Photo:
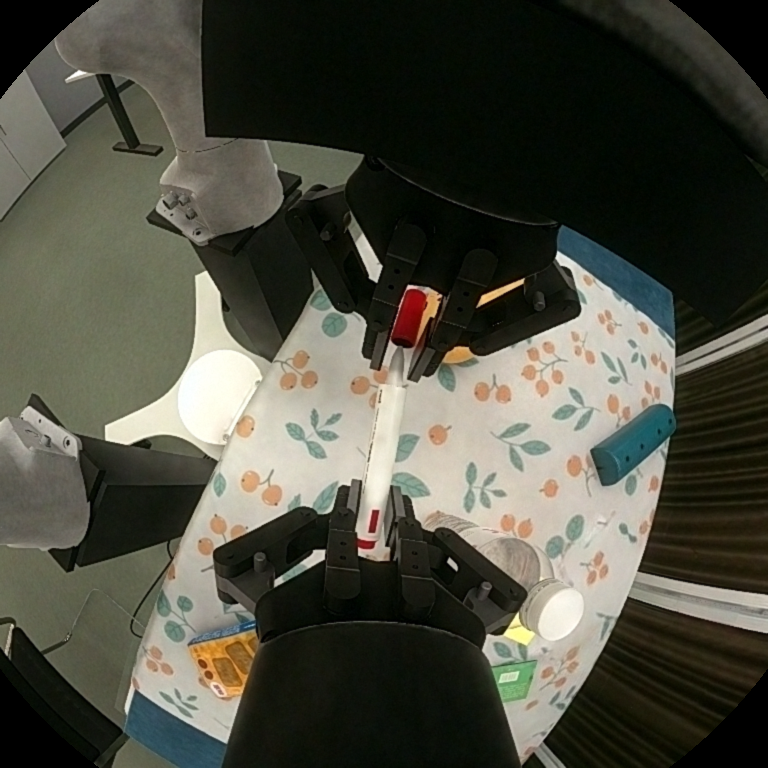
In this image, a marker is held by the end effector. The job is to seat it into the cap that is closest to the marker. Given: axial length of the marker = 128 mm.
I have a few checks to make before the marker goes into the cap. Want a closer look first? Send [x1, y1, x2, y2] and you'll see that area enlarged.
[340, 310, 440, 410]
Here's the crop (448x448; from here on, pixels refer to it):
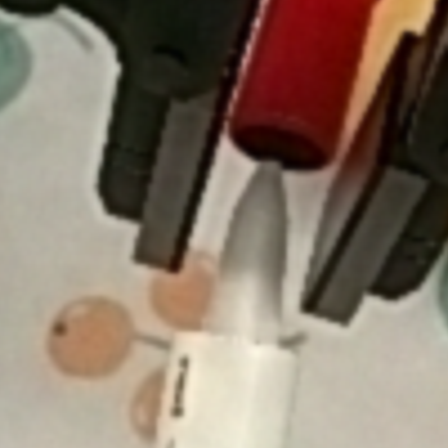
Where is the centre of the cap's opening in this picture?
(279, 149)
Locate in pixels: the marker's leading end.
(270, 162)
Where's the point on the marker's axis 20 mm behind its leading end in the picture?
(246, 302)
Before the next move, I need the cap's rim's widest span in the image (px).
98
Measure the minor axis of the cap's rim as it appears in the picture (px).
40
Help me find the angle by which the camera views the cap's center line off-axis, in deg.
66
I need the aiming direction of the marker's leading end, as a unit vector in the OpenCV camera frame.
[0.17, -0.98, 0.11]
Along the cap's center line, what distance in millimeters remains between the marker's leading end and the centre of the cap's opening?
2.5 mm
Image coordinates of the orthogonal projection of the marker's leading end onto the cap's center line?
(275, 165)
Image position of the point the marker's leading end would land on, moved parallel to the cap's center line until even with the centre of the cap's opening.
(274, 146)
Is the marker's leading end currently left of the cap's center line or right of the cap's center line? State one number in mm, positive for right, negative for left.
-0.8
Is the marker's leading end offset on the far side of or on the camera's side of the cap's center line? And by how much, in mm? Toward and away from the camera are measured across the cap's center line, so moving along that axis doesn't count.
0.5 mm to the camera's side
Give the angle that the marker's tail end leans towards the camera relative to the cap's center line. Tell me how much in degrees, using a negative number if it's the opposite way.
-10
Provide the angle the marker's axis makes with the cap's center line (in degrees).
12
